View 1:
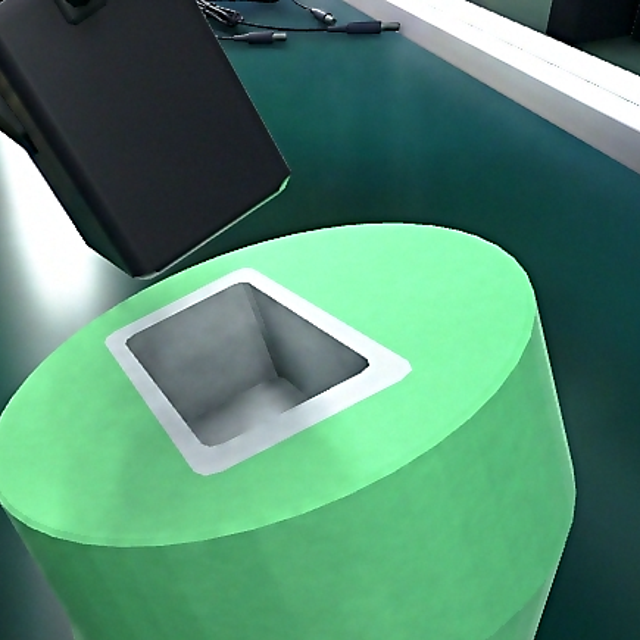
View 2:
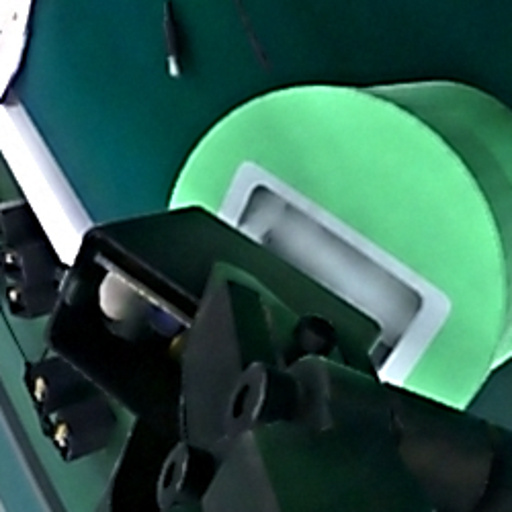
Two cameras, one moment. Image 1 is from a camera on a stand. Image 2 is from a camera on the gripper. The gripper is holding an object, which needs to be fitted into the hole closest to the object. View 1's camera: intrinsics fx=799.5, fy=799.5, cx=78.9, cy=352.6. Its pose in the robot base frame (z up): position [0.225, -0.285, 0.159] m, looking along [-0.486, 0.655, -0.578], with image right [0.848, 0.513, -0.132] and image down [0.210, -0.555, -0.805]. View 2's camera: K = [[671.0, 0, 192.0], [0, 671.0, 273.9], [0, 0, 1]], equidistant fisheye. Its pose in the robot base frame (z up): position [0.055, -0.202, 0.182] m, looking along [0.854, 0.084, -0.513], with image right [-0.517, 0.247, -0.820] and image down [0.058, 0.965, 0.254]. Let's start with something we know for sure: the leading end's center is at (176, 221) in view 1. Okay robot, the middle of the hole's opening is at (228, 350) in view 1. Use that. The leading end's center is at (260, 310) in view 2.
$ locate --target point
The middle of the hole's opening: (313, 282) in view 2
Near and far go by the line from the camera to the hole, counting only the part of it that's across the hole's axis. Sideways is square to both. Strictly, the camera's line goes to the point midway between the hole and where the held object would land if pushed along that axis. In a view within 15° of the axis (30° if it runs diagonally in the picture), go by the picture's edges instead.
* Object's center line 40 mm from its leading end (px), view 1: (41, 0)
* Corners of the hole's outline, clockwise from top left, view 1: (122, 340), (243, 279), (377, 364), (207, 451)
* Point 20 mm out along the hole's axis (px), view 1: (188, 251)
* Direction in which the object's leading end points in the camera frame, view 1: [0.54, 0.80, 0.26]
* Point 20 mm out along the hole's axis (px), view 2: (273, 303)
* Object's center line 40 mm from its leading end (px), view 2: (170, 366)
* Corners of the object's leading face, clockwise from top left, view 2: (195, 199), (388, 326), (324, 421), (147, 296)
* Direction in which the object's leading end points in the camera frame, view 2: [0.45, -0.18, 0.87]
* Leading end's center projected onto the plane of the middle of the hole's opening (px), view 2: (314, 283)
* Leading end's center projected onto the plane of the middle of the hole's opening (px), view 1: (228, 350)
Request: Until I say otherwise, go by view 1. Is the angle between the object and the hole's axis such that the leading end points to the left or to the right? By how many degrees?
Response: Right, 9.1°
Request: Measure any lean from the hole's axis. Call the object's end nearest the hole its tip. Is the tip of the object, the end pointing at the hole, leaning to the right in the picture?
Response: Yes
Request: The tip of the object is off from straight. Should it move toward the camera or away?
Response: away
